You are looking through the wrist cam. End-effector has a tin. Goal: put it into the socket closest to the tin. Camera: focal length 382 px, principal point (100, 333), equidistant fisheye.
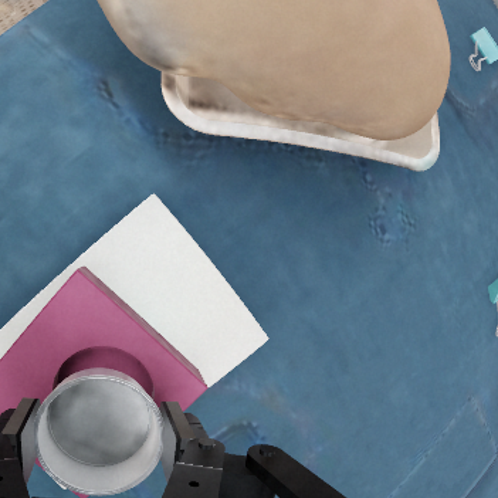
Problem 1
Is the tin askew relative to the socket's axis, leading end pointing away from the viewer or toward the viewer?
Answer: away
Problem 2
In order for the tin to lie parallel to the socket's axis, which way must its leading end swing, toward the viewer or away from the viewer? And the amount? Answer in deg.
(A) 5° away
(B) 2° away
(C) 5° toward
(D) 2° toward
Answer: C
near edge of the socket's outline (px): (112, 346)
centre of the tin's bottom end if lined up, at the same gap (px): (99, 414)
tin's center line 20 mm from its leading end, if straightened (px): (95, 442)
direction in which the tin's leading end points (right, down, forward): [0.01, -0.14, 0.99]
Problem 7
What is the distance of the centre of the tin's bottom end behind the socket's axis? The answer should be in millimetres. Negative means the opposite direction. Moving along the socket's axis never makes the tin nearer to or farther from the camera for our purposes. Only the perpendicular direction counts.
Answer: 2.5
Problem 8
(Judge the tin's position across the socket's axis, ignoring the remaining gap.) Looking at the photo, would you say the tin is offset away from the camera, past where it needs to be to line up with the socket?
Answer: Yes
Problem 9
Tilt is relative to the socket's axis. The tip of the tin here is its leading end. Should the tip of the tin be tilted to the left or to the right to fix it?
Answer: The tip should be tilted to the right.
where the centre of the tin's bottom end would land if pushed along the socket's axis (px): (103, 400)
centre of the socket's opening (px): (102, 395)
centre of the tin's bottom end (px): (99, 419)
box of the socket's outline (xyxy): [52, 346, 154, 440]
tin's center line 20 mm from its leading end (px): (98, 438)
